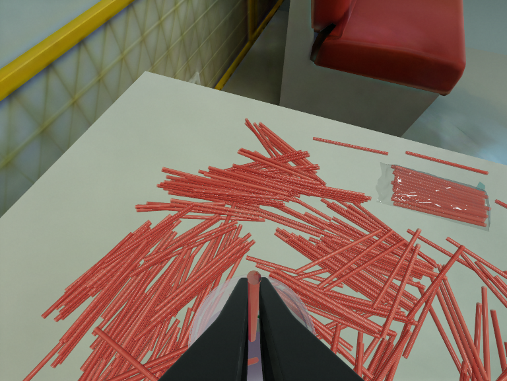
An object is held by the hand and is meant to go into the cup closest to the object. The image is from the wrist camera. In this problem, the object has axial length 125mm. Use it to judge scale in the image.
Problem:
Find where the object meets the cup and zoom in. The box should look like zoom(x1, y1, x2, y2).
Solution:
zoom(150, 191, 340, 381)
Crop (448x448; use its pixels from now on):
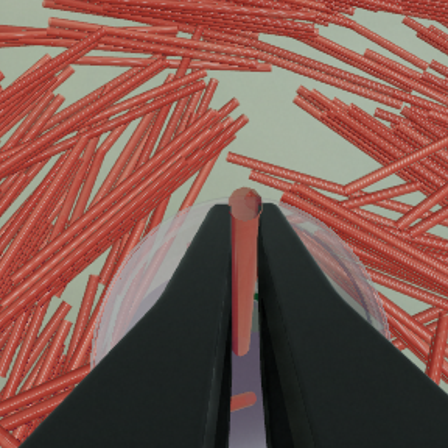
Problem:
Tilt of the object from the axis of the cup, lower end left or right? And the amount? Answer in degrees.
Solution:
0 degrees
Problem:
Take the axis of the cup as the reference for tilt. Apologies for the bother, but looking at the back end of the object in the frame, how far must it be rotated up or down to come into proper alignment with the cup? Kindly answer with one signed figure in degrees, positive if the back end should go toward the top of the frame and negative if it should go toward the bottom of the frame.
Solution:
-3°
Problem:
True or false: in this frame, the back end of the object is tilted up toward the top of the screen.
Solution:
True
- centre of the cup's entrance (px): [242, 345]
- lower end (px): [240, 346]
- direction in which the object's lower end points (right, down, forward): [-0.01, 0.60, 0.80]
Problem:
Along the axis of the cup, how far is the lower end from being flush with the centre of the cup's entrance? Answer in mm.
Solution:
Can't tell exactly when looking along the axis: probably 0 to 4 mm. A look from the side would settle it.
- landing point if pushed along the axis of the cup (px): [240, 346]
